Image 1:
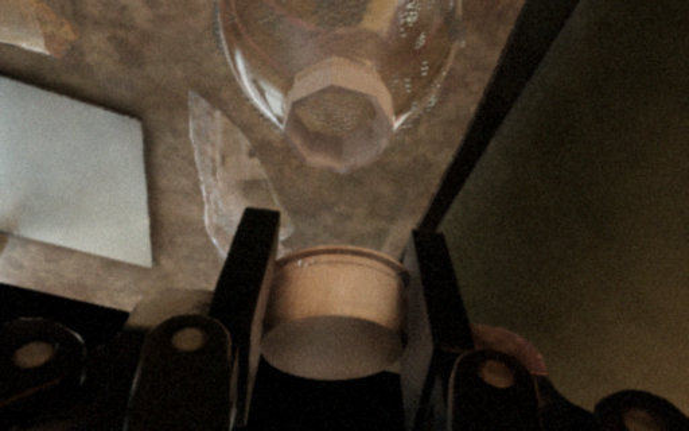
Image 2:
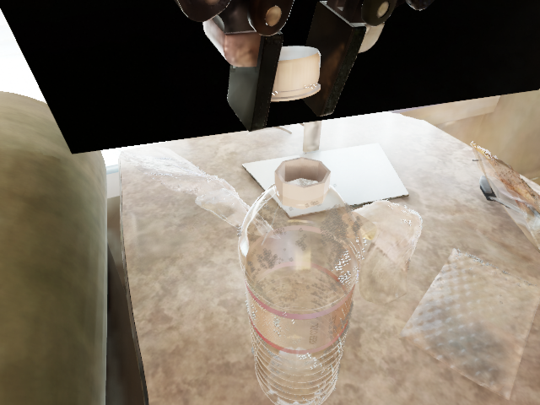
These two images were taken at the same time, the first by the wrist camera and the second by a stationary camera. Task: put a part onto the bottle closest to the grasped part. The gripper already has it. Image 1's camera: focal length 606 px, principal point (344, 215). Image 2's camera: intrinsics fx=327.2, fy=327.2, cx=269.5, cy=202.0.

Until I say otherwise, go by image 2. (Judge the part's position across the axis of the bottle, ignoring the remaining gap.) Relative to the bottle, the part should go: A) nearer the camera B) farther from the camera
A
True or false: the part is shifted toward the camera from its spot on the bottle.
False
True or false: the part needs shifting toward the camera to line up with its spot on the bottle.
True
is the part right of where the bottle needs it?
no
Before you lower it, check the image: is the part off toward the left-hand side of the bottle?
Yes
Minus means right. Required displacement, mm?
-9.2 mm
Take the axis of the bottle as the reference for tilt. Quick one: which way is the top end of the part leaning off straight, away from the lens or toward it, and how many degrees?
Away from the lens, 3.8°
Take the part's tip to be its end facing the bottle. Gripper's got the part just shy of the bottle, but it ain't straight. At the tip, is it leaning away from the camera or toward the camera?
Toward
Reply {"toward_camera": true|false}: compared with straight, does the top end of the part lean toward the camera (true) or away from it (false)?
{"toward_camera": false}
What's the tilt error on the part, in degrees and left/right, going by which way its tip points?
3.3° right
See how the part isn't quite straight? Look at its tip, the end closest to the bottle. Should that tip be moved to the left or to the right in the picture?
Left
